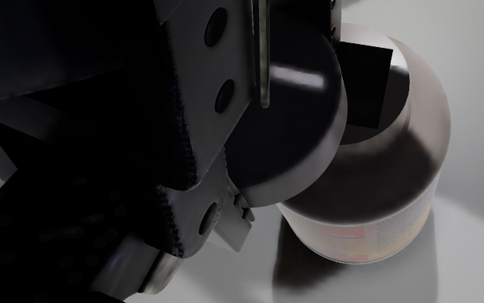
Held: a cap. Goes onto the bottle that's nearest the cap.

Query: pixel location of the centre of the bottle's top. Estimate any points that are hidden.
[341, 80]
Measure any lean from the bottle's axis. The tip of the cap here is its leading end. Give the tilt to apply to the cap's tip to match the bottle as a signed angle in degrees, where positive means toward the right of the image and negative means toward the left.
-2.0°
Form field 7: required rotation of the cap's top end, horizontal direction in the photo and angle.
Right, 2.0°
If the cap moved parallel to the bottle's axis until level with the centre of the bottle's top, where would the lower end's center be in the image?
[265, 136]
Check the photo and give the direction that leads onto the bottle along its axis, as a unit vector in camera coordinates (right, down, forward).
[0.01, 0.43, 0.90]
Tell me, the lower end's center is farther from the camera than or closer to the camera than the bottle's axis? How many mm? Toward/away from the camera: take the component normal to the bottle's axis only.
7.8 mm closer
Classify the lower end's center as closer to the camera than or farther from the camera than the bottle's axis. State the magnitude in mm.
7.8 mm closer
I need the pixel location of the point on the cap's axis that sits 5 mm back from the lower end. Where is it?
[252, 114]
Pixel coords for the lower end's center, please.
[258, 124]
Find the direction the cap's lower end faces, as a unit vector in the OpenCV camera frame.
[0.06, 0.47, 0.88]
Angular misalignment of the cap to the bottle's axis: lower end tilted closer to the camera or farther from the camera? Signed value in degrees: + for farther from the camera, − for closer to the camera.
-3.5
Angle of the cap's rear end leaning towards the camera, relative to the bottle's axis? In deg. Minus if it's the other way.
-3.5
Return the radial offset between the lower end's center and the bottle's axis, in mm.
21.9
